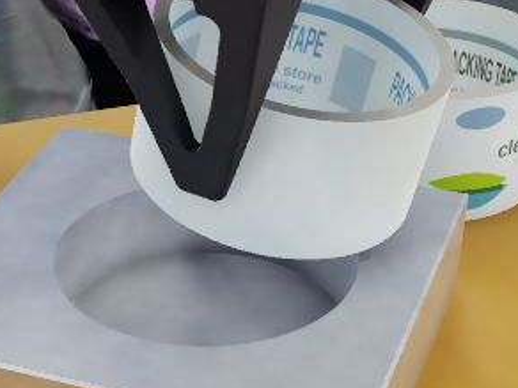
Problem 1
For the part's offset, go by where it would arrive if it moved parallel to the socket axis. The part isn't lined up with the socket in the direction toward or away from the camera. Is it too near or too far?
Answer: Too far
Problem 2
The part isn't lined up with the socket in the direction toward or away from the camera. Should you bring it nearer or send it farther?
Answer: Nearer
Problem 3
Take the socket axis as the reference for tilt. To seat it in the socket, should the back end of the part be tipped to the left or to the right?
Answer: left
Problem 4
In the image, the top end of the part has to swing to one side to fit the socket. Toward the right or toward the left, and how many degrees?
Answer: Toward the left, 10°
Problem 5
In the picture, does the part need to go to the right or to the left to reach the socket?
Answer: It needs to go to the left.
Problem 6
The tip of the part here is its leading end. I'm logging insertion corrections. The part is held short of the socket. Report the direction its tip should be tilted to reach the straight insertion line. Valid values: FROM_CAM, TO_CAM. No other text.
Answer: TO_CAM
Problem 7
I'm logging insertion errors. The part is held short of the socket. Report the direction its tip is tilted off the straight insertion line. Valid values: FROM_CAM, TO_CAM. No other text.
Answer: FROM_CAM
